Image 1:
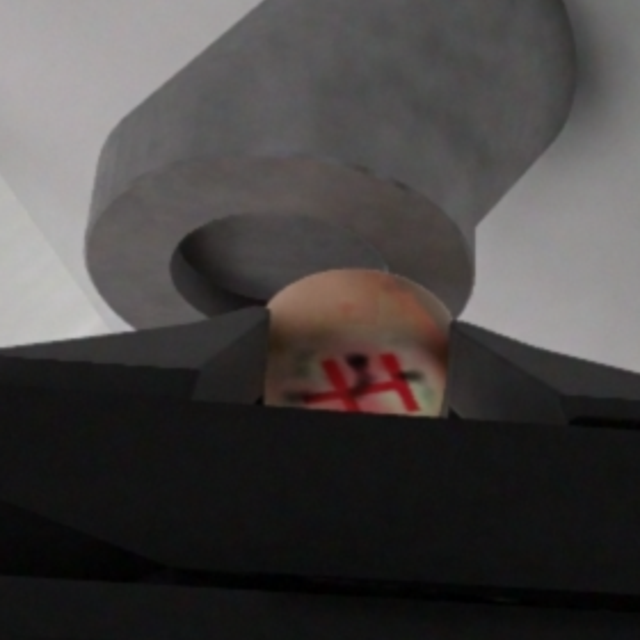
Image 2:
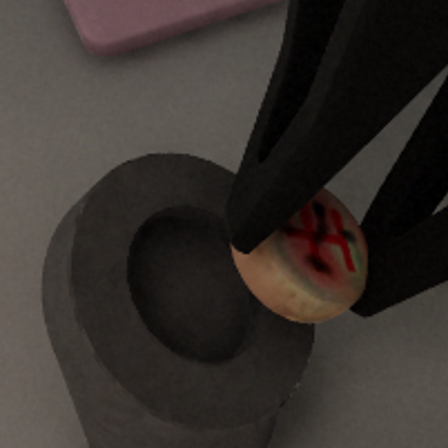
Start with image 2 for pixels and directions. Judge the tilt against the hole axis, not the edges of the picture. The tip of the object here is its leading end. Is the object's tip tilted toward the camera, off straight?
Yes.
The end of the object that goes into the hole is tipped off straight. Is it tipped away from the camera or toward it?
toward
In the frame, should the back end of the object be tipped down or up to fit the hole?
down
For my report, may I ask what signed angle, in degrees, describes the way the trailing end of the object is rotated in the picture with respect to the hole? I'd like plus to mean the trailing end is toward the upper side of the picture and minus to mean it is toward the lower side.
+4.7°
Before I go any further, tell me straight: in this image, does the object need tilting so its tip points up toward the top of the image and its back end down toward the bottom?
Yes
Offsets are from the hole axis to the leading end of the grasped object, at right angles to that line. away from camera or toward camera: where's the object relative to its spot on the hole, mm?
away from camera, 11.7 mm
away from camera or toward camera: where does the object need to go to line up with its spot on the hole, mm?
toward camera, 11.7 mm
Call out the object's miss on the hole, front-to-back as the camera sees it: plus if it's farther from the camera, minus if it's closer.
+11.7 mm
